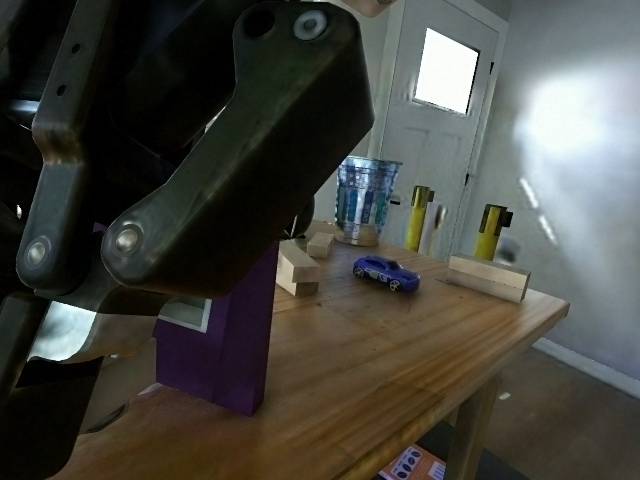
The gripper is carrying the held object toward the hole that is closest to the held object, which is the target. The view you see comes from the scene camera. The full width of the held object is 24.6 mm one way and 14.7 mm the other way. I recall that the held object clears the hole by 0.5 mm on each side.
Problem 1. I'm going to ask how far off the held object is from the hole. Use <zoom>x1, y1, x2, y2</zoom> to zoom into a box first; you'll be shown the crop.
<zoom>10, 220, 230, 440</zoom>
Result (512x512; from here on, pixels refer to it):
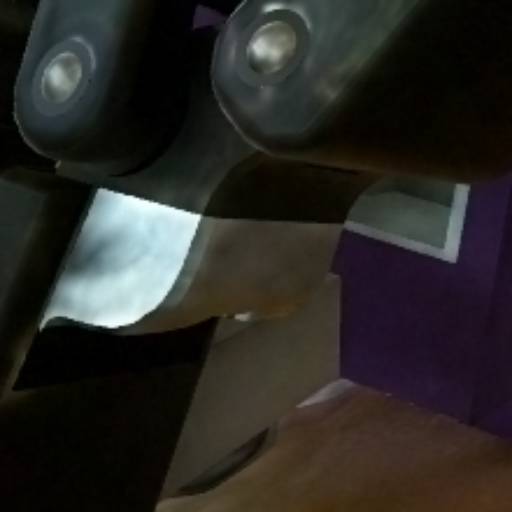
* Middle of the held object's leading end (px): (268, 301)
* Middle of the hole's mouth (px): (384, 179)
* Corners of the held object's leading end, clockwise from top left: (199, 229), (342, 275), (340, 377), (201, 325)
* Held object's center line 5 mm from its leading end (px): (235, 319)
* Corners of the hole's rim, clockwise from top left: (327, 112), (462, 148), (444, 249), (310, 208)
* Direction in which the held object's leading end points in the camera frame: [0.33, -0.16, 0.93]
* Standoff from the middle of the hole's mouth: 18 mm
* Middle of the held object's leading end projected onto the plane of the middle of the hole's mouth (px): (364, 269)
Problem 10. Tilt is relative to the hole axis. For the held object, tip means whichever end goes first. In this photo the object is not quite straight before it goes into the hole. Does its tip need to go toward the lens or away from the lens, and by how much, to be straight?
Away from the lens, 5°
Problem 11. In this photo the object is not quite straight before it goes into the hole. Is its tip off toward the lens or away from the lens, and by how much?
Toward the lens, 5°
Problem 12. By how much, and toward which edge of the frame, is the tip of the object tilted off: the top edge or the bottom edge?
9° toward the top edge
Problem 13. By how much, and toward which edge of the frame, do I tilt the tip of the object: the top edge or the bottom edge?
9° toward the bottom edge
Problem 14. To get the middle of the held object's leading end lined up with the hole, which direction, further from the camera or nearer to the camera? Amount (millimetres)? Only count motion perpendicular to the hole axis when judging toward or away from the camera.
Nearer, 7 mm
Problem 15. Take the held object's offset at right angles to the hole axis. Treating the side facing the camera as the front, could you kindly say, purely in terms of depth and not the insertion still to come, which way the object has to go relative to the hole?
Toward the front
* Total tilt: 11 deg
